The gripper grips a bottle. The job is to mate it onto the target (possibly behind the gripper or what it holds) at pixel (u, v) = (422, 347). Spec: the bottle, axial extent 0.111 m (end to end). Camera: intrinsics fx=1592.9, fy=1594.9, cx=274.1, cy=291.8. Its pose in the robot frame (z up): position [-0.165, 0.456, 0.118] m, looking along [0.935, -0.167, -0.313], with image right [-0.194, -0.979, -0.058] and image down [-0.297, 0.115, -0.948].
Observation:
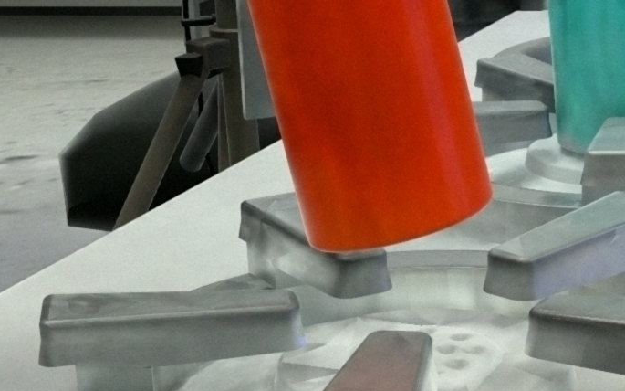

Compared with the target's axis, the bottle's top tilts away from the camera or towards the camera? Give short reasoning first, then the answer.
If it were straight, the bottle would be seen about 74° from end-on
It's seen about 77° from end-on
Its top leans 77 - 74 = 3° away from the camera, so its lower end points towards the camera
So: away

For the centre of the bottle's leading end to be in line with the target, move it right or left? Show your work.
Lower end at (401, 222), target at (422, 347)
Gap along the axis ≈ 23.7 mm
Pushed straight on, it lands at (405, 340)
Its miss has a component of 16.7 px left
Scale that way ≈ 5.25 px/mm
Offset = 16.7 / 5.25 = 3.2 mm
So: right

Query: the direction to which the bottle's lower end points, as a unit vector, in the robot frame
[-0.10, -0.20, -0.97]

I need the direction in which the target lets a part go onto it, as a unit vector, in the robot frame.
[0.00, 0.00, -1.00]

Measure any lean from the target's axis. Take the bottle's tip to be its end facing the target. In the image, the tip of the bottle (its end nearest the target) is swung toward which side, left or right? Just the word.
right

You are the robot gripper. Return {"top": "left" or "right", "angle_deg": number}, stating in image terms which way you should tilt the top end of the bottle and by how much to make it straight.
{"top": "right", "angle_deg": 13}

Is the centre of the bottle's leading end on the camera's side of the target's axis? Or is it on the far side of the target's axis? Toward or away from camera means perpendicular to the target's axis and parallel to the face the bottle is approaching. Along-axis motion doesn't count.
far side

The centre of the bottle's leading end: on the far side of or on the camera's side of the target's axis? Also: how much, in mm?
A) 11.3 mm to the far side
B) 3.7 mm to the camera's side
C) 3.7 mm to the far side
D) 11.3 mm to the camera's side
C

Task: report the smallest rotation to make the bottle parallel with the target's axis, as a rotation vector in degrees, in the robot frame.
[11, -6, 0]

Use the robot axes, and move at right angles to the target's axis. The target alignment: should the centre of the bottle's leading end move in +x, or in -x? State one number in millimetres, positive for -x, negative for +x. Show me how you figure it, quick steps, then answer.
Move right ≈ 3.2 mm, along [-0.26, -0.96, 0.00]
Move away from the camera ≈ -3.7 mm, along [0.96, -0.26, 0.00]
x: 3.2 × -0.26 + -3.7 × 0.96 = -4.4 mm
So: 4.4

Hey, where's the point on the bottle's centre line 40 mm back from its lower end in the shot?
(346, 14)

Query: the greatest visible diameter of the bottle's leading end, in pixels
191 px

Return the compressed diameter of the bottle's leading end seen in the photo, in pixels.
42 px

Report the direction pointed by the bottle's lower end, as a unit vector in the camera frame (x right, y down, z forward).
[0.27, 0.93, 0.24]
